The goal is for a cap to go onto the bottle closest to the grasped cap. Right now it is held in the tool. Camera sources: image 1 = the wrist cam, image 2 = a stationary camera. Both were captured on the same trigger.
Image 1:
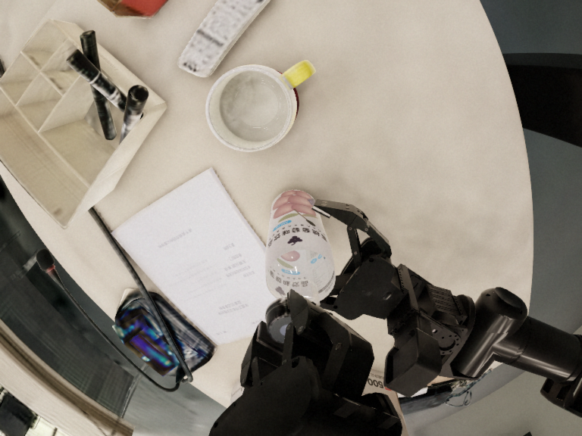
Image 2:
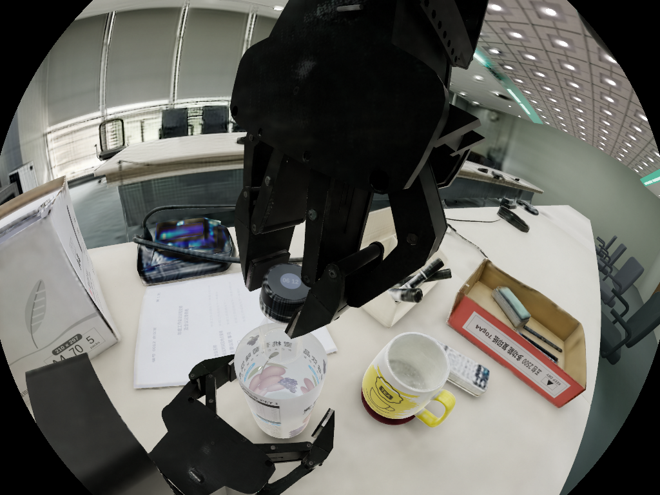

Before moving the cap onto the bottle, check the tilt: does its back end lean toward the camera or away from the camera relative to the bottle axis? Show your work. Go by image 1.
If it were straight, the cap would be seen about 46° from end-on
It's seen about 39° from end-on
Its back end leans 46 - 39 = 7° toward the camera, so its leading end points away from the camera
Final answer: toward
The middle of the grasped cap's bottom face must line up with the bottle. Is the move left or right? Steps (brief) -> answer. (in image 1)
Leading end at [285, 313], bottle at [303, 307]
Gap along the axis ≈ 6.3 mm
Pushed straight on, it lands at [285, 307]
Its miss has a component of 18.1 px left
Scale that way ≈ 1.26 px/mm
Offset = 18.1 / 1.26 = 14.4 mm
Final answer: right
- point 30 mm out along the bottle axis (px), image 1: [306, 335]
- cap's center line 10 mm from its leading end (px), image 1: [286, 321]
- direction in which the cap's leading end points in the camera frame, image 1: [-0.10, -0.32, 0.94]
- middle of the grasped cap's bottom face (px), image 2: [285, 303]
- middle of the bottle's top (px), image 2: [281, 328]
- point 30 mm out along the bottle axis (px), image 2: [281, 292]
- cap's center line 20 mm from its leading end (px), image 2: [290, 281]
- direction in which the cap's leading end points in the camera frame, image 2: [-0.27, 0.76, 0.59]
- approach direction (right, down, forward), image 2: [-0.15, 0.83, 0.54]
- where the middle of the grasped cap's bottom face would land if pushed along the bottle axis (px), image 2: [285, 310]
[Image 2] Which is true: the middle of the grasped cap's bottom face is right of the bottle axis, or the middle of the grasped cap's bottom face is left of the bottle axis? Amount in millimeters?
right, 2.3 mm
